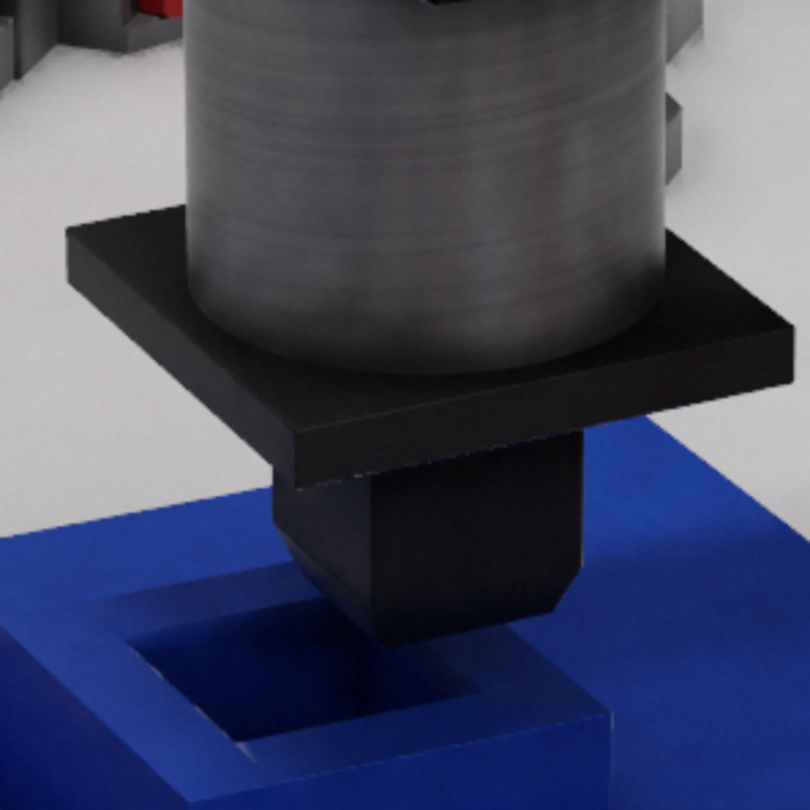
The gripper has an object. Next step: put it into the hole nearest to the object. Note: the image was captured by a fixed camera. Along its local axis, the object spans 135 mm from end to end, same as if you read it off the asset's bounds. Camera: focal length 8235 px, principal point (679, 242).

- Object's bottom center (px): (427, 595)
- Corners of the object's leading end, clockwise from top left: (293, 576), (472, 536), (562, 615), (380, 656)
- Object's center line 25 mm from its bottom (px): (426, 329)
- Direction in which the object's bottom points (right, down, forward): [-0.01, 0.92, 0.40]
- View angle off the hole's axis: 65 degrees
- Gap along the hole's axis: 7.6 mm
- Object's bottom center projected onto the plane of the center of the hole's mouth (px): (426, 676)
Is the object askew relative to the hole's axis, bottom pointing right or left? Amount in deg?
1 degree right
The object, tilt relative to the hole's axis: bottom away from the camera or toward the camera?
Away
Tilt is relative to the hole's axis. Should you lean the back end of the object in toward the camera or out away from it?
away
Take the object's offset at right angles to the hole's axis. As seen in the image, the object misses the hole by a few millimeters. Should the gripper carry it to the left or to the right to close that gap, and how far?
To the left, 10.8 mm
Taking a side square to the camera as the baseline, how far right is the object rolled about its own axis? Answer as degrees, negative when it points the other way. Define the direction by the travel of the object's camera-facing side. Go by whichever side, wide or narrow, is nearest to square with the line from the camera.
26
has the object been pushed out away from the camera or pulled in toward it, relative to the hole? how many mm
pulled in toward the camera, 2.4 mm
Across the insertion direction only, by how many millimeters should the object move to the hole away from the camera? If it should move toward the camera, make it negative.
+2.4 mm
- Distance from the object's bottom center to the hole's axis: 11.1 mm
